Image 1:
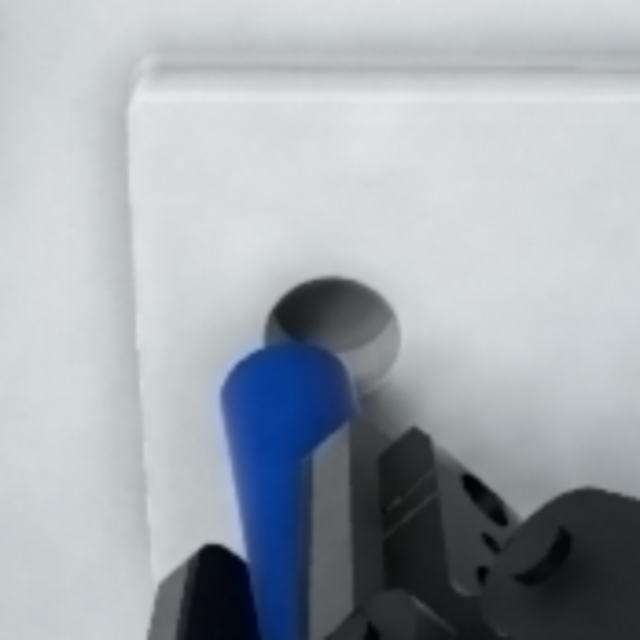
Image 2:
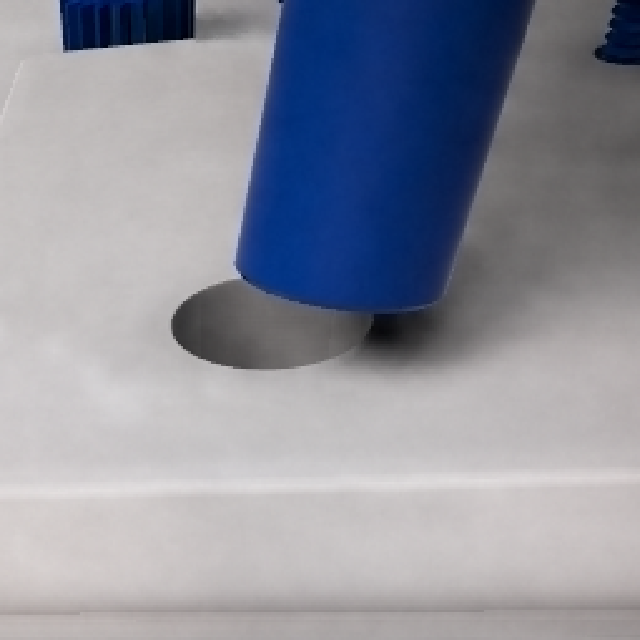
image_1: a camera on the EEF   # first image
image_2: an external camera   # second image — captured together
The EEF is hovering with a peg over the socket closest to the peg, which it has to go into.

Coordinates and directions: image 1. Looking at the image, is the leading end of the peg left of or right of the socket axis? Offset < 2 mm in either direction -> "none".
Left
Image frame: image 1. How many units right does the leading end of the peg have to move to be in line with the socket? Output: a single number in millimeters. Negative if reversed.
+5.4
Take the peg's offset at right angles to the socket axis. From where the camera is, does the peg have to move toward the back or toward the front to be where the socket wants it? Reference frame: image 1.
front
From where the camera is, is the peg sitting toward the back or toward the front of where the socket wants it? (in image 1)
back
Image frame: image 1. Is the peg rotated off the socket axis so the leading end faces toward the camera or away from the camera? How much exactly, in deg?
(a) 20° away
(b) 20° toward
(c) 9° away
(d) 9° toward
d
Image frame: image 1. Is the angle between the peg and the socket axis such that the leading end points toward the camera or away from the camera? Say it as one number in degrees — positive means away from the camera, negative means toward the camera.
-9
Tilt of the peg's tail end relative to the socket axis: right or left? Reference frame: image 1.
Right
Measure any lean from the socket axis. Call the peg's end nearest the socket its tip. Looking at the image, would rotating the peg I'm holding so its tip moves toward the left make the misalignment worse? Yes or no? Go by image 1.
Yes
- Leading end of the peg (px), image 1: (286,394)
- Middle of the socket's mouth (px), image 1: (332,340)
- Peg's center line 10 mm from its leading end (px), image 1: (298,446)
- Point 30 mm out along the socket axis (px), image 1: (330,464)
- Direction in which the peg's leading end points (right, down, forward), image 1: [-0.17, -0.49, 0.86]
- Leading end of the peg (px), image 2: (337,281)
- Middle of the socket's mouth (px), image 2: (270,317)
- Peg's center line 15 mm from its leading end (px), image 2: (391,57)
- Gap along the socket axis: 5.6 mm
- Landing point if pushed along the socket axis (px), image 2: (330,347)
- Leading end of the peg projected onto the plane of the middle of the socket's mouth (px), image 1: (287,373)
